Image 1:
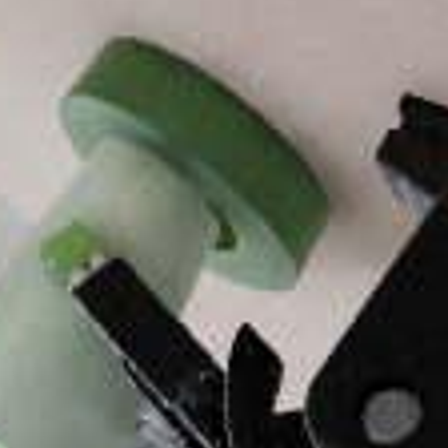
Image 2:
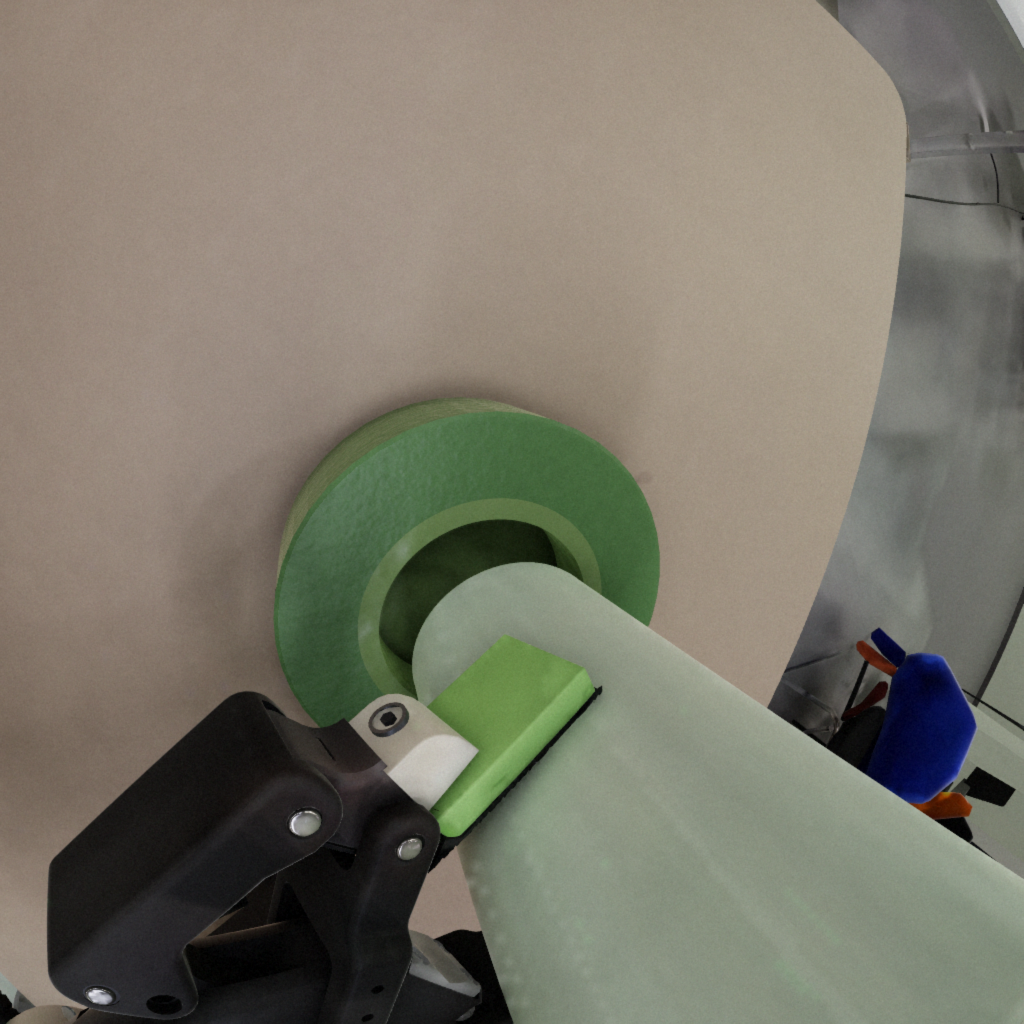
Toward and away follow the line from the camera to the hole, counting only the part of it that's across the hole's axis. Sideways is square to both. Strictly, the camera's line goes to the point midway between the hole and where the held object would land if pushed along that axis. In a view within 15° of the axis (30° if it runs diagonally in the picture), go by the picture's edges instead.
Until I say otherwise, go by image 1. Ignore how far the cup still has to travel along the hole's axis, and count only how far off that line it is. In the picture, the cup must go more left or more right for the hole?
More right
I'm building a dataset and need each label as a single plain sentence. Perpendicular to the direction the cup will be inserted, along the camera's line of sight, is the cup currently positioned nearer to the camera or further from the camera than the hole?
It is positioned nearer to the camera.
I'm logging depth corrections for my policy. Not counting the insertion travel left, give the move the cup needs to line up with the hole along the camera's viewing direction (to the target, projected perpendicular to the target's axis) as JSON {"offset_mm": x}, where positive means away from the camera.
{"offset_mm": 10.4}
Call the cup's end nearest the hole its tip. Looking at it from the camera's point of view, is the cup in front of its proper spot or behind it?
front
